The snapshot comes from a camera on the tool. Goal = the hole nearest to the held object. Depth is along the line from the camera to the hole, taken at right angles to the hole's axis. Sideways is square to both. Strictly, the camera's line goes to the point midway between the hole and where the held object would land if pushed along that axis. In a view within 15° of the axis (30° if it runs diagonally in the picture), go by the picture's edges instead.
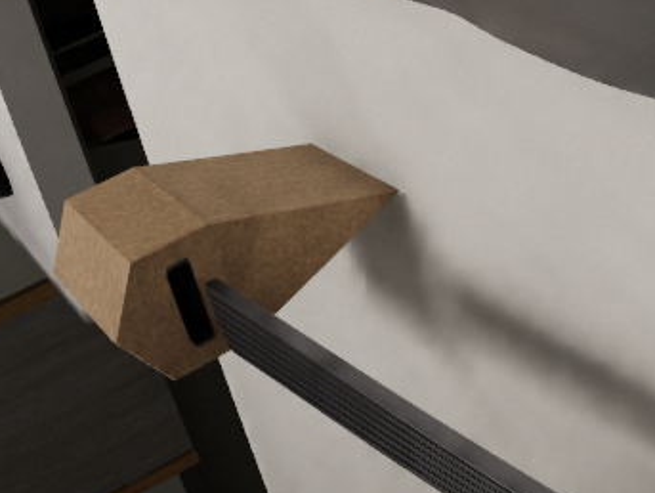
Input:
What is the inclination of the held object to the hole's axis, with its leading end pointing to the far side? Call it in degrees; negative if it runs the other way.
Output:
-1
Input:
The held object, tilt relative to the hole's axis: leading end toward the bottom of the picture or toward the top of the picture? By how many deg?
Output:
4 degrees down
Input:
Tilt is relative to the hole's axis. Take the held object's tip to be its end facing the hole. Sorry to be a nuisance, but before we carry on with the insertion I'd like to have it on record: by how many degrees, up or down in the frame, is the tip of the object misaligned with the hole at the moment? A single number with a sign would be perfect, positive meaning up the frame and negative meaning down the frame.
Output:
-4°
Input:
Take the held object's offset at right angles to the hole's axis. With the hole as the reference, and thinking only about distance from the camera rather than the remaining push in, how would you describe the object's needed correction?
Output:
Closer to the camera
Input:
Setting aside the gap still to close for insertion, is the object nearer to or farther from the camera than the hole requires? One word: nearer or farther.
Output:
farther
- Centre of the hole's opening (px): (190, 304)
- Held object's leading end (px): (220, 313)
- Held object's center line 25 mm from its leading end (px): (297, 365)
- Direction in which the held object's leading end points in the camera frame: [-0.51, -0.13, 0.85]
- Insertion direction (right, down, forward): [-0.46, -0.18, 0.87]
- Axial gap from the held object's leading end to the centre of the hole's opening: 4 mm
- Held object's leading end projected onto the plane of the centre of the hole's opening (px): (210, 304)
